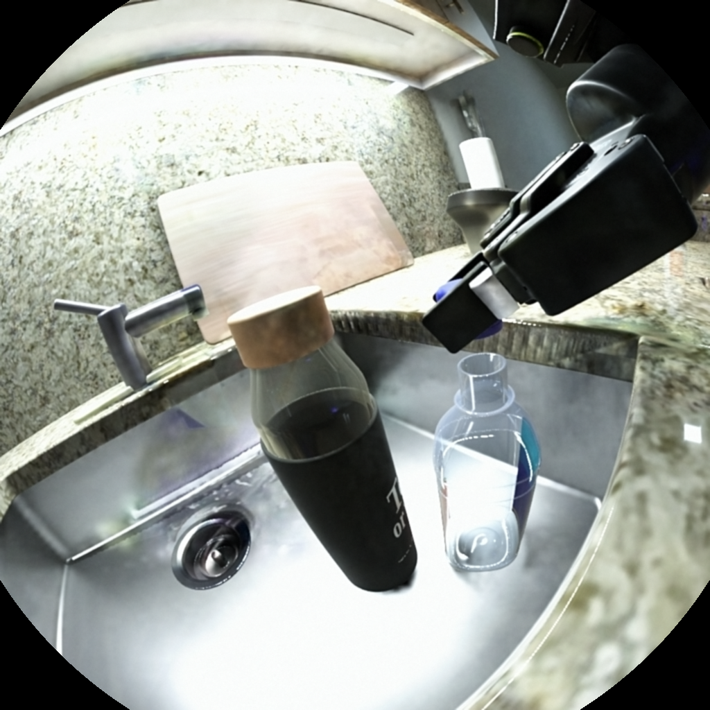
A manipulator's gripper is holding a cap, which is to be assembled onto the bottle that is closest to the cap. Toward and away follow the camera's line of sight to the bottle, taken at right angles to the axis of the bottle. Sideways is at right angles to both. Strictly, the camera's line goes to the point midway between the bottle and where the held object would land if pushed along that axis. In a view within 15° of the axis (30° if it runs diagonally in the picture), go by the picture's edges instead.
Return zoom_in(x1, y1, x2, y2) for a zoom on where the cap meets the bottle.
zoom_in(410, 310, 520, 420)
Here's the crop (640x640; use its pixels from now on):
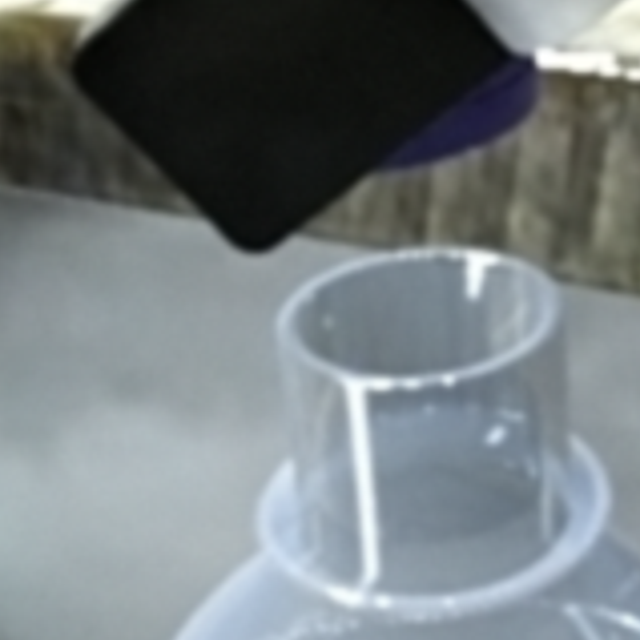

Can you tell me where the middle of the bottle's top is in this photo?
[420, 313]

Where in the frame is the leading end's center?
[362, 100]

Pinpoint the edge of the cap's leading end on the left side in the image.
[183, 119]

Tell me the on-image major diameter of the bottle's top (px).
290 px

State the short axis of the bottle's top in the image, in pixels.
138 px

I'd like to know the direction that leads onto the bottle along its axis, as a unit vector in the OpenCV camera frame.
[0.26, 0.90, 0.36]

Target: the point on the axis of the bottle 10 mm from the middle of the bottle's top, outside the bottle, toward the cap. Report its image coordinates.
[410, 205]

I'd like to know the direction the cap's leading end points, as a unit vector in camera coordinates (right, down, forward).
[0.26, 0.89, 0.38]

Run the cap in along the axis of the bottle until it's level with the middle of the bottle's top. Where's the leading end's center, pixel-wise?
[383, 283]

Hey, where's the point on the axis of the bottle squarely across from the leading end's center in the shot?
[401, 124]

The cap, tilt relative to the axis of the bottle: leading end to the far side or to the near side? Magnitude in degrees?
far side, 1 degree

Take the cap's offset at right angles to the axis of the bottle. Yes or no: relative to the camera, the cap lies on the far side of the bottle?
Yes

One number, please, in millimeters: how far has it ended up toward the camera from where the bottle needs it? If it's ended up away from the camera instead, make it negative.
-6.4 mm

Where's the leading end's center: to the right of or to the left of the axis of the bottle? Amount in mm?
left, 3.0 mm

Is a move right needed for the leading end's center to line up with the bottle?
yes

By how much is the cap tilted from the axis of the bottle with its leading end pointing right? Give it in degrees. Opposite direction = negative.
-1
